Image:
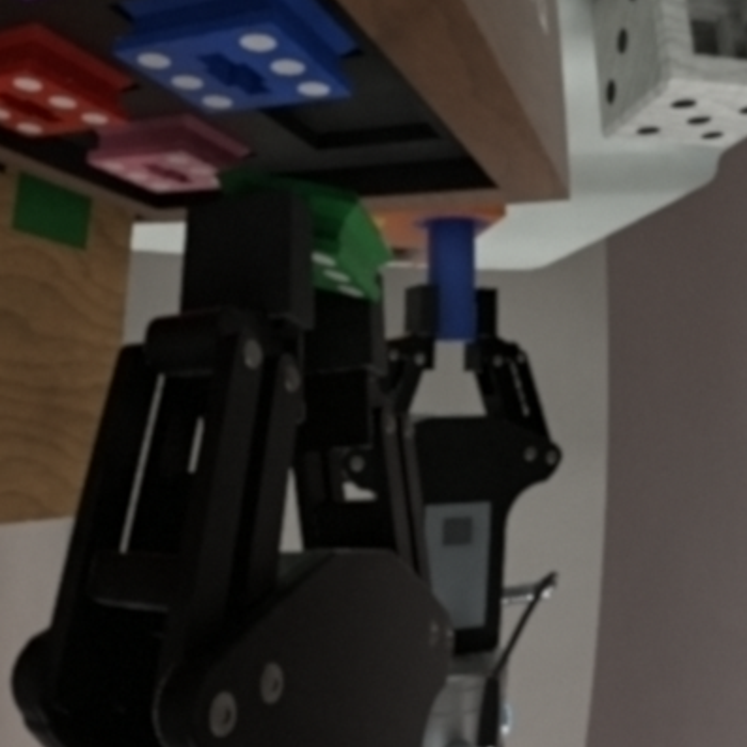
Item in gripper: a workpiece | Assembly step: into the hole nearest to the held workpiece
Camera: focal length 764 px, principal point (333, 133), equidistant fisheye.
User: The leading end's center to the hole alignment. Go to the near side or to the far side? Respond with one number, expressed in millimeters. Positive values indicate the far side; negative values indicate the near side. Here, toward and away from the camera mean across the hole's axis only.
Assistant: +8.6

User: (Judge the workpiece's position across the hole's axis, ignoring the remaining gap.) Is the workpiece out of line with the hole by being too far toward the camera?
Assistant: Yes

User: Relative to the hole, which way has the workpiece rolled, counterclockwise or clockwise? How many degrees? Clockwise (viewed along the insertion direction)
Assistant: 5.3° clockwise

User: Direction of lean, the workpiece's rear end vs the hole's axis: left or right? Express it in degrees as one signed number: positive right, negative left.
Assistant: -16.2

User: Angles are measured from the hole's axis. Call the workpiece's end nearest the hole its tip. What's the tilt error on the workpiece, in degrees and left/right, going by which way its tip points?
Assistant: 16.2° right

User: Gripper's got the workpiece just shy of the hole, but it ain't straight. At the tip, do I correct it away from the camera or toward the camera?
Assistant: Toward

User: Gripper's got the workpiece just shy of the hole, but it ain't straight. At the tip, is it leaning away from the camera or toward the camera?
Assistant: Away

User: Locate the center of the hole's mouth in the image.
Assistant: (351, 123)

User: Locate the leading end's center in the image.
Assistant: (313, 206)

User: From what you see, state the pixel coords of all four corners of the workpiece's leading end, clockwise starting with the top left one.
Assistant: (224, 162), (360, 190), (395, 245), (276, 218)

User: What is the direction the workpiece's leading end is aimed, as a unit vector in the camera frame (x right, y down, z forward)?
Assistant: [0.32, -0.87, 0.38]

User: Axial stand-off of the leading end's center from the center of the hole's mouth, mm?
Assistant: 18.5 mm

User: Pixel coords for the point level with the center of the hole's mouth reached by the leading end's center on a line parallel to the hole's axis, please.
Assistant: (318, 105)
